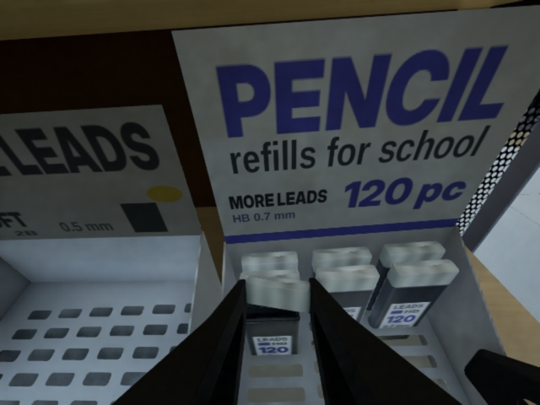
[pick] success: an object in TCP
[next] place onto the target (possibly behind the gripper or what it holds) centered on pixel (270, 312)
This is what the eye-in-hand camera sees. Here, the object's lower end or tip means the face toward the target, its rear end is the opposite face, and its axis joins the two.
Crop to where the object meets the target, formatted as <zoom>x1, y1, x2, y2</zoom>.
<zoom>210, 240, 330, 360</zoom>
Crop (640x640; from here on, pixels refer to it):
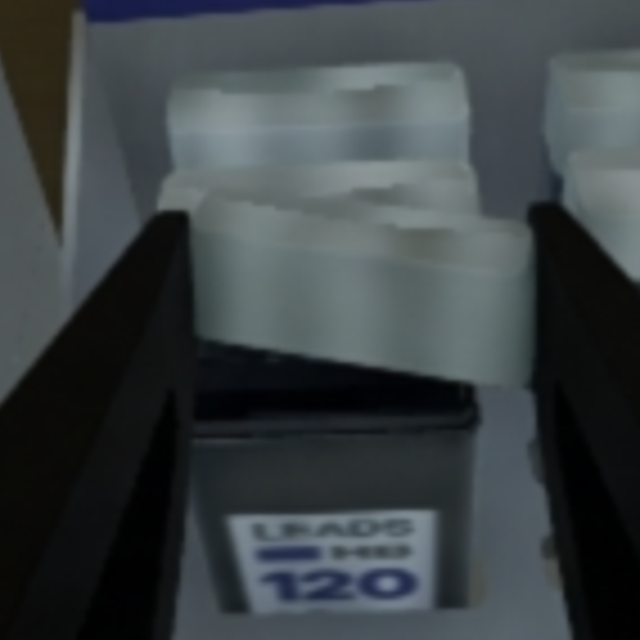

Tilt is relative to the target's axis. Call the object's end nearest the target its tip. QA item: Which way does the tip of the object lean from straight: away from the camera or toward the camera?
The tip leans 23° toward the camera.

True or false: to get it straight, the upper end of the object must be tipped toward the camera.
True

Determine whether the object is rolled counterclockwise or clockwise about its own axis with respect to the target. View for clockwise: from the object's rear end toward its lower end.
Clockwise

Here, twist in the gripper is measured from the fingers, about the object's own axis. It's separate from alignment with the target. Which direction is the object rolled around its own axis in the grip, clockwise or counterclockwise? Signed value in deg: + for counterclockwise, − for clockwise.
-15

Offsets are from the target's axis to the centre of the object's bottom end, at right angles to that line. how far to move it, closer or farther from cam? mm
farther, 1.8 mm

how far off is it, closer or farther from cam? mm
closer, 1.8 mm

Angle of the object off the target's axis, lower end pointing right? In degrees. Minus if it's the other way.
-2

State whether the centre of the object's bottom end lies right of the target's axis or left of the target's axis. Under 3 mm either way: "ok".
Right

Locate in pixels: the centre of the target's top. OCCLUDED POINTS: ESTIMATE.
(321, 385)

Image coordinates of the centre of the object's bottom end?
(361, 336)

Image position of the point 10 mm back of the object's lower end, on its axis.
(357, 242)

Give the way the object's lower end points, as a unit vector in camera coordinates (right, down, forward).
[0.04, 0.97, 0.22]

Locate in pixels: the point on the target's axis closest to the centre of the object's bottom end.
(314, 321)

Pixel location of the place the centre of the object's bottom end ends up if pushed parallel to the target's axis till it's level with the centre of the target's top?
(364, 399)
